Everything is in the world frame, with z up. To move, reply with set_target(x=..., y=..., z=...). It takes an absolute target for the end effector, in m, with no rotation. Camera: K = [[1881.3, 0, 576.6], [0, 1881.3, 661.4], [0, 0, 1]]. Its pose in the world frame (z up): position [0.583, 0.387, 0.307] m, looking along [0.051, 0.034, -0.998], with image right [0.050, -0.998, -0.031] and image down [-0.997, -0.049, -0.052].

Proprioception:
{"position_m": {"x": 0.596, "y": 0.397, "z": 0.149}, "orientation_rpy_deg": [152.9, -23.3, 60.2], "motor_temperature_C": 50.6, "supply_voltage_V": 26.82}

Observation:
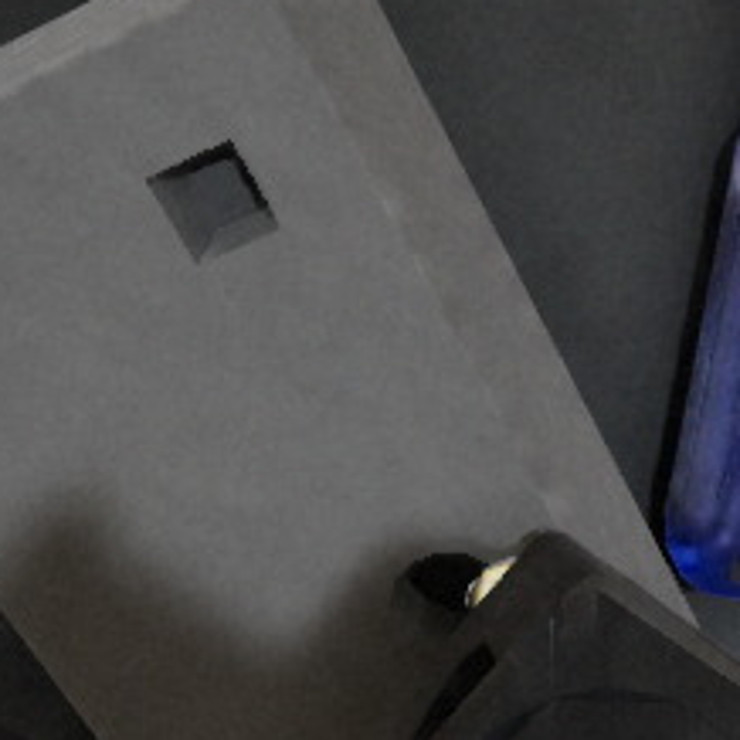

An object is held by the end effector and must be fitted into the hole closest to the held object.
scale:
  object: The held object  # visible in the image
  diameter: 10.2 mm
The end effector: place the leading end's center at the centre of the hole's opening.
set_target(x=0.595, y=0.403, z=0.147)
